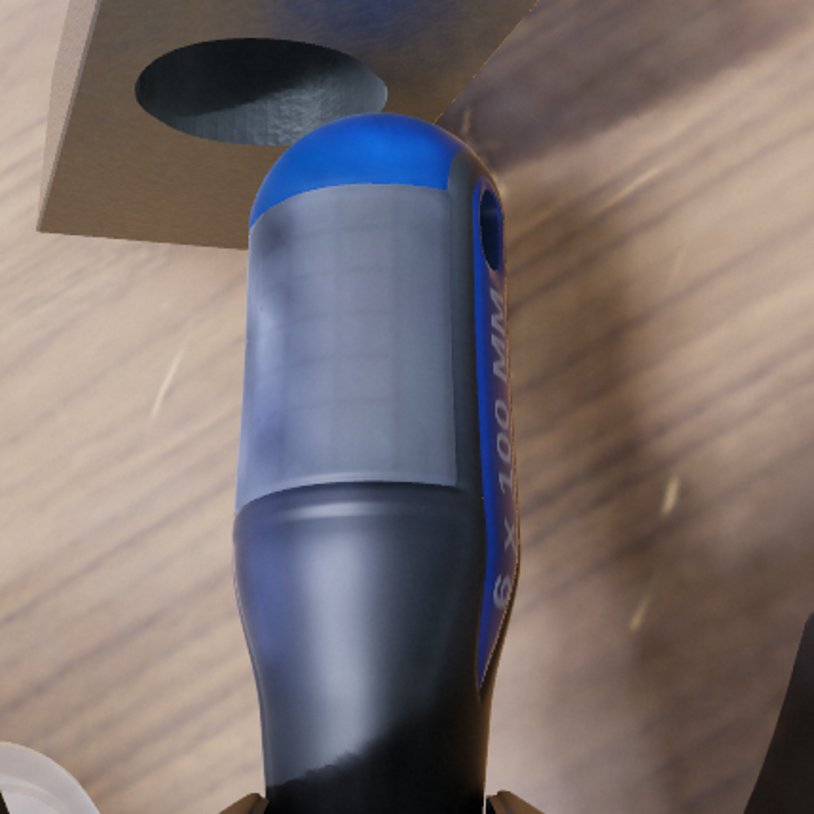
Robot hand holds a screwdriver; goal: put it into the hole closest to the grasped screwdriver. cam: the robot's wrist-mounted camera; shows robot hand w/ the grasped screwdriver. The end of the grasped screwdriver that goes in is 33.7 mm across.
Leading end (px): (377, 133)
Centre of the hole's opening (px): (262, 96)
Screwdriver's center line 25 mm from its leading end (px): (377, 302)
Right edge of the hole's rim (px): (387, 97)
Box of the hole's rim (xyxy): [134, 38, 387, 145]
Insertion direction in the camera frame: [-0.03, -0.90, 0.43]
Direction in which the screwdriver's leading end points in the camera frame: [-0.03, -0.86, 0.51]
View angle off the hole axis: 65°
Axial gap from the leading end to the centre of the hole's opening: 5.3 mm
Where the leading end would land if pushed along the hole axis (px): (376, 98)
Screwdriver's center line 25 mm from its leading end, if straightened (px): (378, 308)
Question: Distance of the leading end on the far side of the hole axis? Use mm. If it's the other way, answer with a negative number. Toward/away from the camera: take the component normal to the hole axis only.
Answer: 0.5
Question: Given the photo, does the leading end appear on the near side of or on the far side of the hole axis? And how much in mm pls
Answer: 0.5 mm to the far side
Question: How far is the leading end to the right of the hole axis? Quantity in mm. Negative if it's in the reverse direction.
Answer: 15.9
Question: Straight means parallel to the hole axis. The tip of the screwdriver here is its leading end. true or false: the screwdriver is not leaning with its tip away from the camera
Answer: false
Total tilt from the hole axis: 5°
